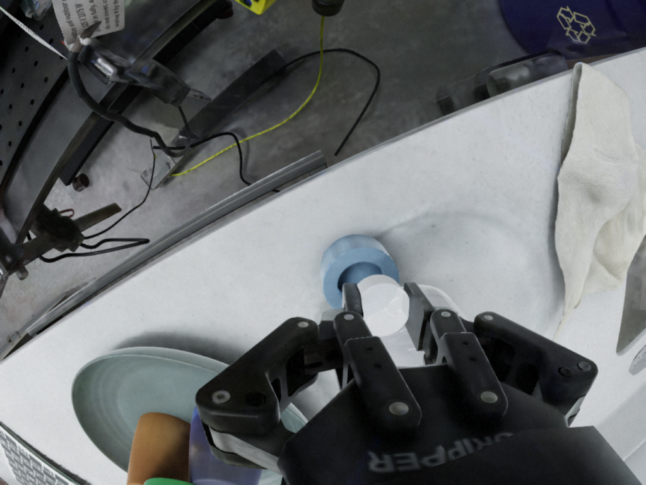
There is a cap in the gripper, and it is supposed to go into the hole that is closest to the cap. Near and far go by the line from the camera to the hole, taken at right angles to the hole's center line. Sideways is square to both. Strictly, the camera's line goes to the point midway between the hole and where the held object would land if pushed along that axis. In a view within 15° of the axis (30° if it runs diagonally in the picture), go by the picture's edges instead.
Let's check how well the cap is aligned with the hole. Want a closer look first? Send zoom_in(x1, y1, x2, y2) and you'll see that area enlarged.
zoom_in(330, 240, 450, 360)
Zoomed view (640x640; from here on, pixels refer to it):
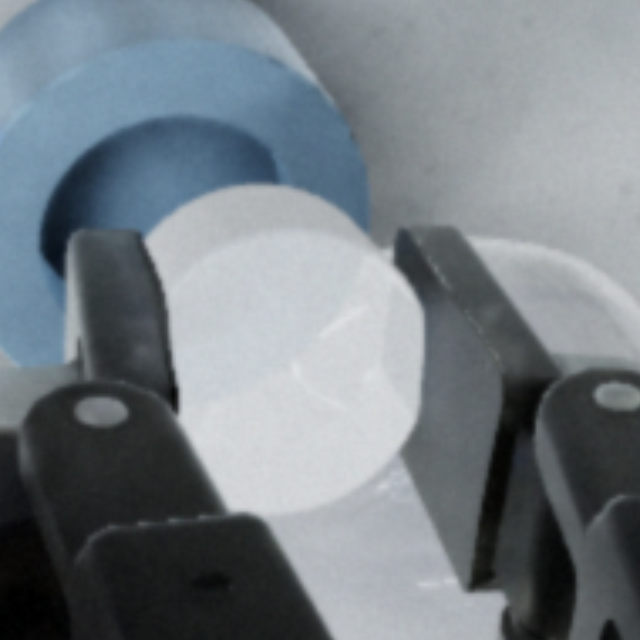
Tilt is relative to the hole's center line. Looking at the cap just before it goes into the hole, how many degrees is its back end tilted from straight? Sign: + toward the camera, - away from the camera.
+12°
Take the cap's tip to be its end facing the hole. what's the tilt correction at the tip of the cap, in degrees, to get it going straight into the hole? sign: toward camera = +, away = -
+12°
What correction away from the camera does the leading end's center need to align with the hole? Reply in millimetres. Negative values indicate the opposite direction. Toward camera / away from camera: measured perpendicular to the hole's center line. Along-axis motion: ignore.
-2.6
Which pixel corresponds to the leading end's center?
(253, 320)
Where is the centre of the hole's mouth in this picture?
(171, 238)
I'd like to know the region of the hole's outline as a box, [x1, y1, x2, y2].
[39, 115, 299, 352]
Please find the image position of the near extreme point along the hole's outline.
(122, 128)
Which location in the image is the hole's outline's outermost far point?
(216, 340)
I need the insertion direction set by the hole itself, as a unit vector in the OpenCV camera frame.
[-0.07, -0.33, 0.94]
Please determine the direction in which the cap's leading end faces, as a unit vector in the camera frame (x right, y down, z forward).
[-0.01, -0.13, 0.99]
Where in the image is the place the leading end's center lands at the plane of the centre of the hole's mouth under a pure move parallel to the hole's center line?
(216, 239)
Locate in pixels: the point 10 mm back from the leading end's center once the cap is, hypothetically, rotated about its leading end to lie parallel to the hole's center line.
(275, 369)
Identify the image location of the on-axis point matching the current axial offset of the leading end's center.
(204, 319)
